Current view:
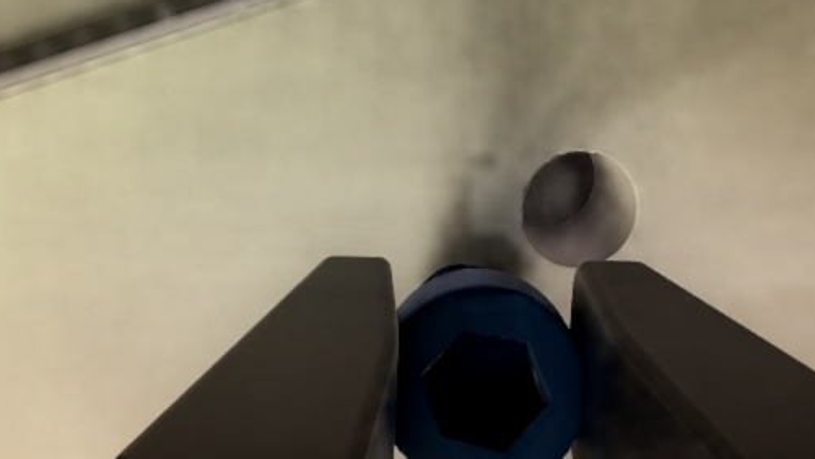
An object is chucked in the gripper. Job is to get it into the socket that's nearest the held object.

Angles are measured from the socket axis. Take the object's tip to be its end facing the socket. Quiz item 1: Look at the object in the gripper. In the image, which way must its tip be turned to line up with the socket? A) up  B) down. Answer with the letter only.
A
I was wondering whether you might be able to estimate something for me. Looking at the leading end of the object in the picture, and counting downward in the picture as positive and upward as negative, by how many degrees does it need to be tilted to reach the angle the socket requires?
-6°
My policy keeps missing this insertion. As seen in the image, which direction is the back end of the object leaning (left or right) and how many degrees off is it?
Left, 6 degrees
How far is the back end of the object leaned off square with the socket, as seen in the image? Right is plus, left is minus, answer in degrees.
-6°
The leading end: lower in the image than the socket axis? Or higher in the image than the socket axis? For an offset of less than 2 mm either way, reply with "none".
lower
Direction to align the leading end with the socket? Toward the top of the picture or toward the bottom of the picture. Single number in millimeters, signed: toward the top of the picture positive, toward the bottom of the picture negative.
7.8
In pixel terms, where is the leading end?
(463, 316)
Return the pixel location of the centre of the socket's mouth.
(579, 209)
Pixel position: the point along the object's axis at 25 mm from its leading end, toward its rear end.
(480, 379)
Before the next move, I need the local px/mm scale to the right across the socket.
12.6
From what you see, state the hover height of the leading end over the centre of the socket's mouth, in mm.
1.7 mm
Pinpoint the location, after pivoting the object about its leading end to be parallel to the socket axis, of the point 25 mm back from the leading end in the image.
(526, 423)
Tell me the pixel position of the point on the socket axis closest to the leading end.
(584, 213)
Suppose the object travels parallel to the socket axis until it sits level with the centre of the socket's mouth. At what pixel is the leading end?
(459, 310)
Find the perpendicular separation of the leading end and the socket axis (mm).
12.2 mm
